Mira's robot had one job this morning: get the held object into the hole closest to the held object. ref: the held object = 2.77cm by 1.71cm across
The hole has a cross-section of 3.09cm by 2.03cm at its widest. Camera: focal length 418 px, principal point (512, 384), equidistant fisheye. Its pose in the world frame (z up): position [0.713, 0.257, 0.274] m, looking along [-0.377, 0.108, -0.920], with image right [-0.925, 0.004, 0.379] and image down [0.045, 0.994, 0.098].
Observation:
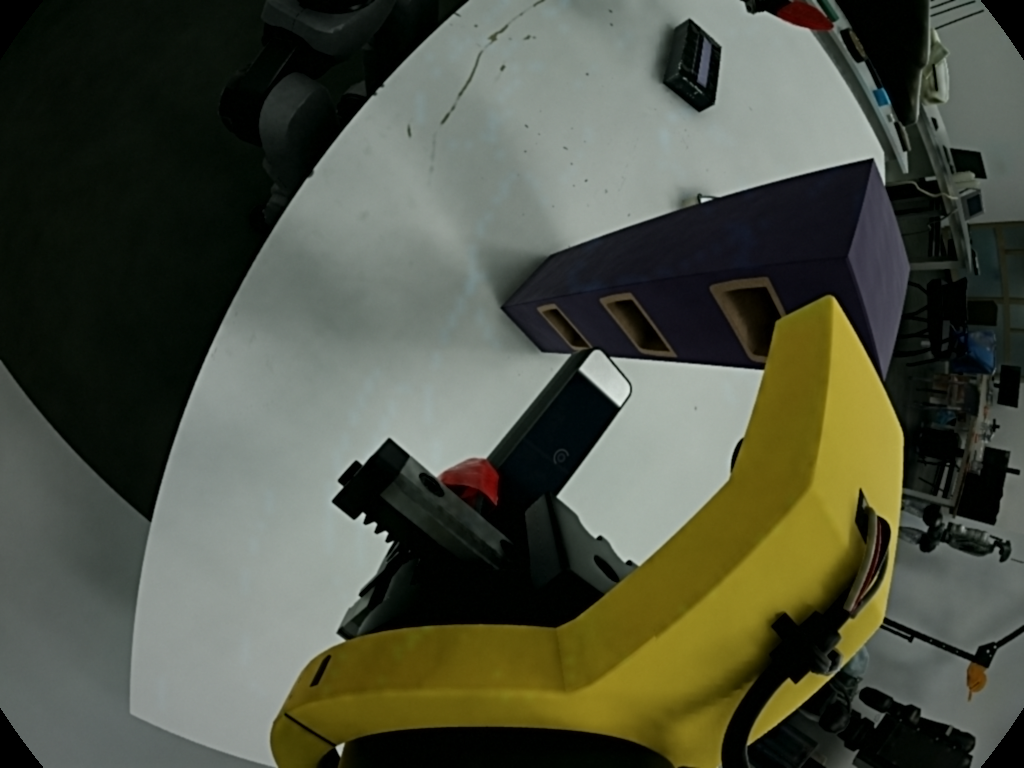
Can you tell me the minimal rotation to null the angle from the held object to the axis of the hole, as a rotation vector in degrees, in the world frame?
[-4, 4, 2]

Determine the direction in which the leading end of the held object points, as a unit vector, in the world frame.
[-0.71, -0.70, -0.09]

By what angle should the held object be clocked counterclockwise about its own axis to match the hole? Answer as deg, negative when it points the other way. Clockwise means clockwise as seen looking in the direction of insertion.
-4

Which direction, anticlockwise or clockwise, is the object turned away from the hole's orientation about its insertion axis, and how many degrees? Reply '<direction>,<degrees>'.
anticlockwise,4

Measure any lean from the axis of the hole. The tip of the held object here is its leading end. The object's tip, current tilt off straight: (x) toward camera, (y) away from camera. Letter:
y

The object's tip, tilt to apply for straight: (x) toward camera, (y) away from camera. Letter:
x

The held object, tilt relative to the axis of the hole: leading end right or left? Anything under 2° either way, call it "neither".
neither

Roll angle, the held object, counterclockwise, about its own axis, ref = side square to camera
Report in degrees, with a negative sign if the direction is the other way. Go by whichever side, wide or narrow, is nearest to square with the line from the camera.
-26

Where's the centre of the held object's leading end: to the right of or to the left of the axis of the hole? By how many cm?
0.0 cm

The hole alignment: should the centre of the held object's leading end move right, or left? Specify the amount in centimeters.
0.0 cm

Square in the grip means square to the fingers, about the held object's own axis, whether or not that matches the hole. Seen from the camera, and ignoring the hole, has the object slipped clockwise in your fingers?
Yes

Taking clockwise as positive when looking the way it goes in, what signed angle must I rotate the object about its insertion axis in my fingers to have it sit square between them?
-10°

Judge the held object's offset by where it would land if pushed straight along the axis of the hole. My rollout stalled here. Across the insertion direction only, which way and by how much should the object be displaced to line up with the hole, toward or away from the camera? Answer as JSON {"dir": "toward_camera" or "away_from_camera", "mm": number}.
{"dir": "toward_camera", "mm": 2}

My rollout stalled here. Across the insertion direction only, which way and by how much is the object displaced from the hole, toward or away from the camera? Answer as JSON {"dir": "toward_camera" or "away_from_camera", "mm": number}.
{"dir": "away_from_camera", "mm": 2}

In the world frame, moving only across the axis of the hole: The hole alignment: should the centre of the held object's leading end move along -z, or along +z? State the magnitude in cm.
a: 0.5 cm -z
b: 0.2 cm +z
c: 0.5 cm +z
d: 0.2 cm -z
b
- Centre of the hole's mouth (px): (637, 326)
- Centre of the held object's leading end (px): (605, 366)
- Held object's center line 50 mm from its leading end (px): (534, 458)
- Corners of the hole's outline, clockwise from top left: (603, 302), (631, 299), (670, 351), (641, 350)
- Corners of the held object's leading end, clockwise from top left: (577, 347), (599, 344), (634, 386), (611, 386)
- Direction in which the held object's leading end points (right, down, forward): [0.62, -0.73, 0.28]
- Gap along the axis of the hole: 2.4 cm
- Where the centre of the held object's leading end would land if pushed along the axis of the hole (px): (635, 328)
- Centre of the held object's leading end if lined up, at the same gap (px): (607, 365)
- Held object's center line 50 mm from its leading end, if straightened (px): (532, 458)
